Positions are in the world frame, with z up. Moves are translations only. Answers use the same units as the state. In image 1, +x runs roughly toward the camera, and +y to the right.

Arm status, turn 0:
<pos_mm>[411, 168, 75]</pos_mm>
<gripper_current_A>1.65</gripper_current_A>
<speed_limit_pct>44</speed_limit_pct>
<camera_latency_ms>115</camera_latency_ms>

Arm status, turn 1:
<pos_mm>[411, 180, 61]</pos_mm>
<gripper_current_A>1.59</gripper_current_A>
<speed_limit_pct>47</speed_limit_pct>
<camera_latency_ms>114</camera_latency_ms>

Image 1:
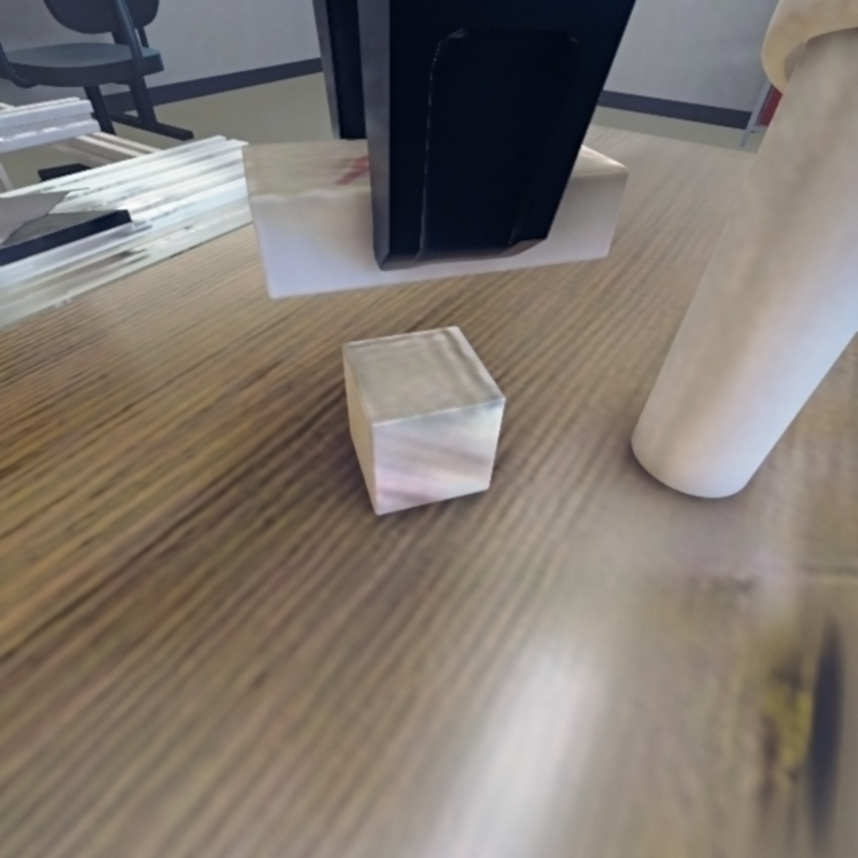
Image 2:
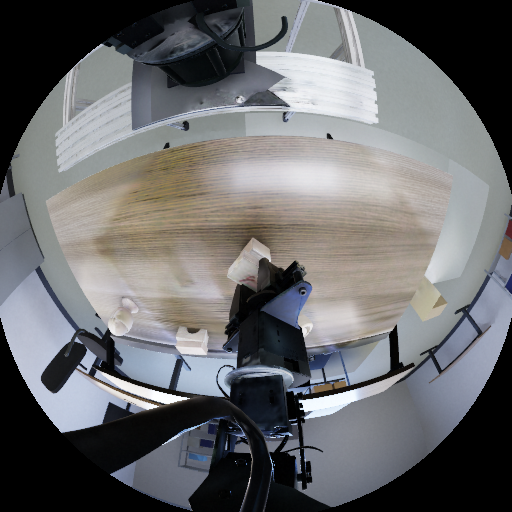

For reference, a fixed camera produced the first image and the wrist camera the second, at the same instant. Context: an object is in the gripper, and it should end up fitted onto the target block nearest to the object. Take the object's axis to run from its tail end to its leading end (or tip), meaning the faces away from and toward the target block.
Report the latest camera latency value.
114 ms
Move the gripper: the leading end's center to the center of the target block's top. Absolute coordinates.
[416, 179, 36]
